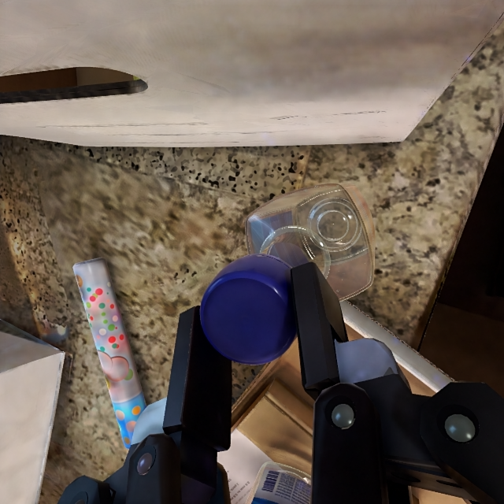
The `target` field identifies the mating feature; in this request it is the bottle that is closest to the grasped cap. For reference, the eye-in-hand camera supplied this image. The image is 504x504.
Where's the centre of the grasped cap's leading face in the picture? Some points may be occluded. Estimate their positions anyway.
x=261, y=295
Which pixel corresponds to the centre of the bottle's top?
x=283, y=270
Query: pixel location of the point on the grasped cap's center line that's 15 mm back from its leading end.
x=251, y=312
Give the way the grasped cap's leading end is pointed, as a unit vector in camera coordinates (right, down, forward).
[0.24, -0.22, 0.95]
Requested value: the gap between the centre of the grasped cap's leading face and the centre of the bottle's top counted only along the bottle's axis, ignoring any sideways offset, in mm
23
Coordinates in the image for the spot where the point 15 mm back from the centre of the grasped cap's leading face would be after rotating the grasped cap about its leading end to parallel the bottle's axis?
x=246, y=309
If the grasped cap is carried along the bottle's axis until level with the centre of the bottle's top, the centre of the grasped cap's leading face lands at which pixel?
x=279, y=278
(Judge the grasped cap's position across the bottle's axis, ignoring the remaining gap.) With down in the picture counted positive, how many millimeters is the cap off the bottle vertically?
4 mm
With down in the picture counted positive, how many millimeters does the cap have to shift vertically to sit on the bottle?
-4 mm
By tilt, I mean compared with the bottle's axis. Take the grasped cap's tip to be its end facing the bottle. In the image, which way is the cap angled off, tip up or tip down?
Tip up
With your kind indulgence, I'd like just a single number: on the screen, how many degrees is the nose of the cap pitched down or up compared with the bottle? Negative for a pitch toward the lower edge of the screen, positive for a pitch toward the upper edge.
+2°
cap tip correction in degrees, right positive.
5
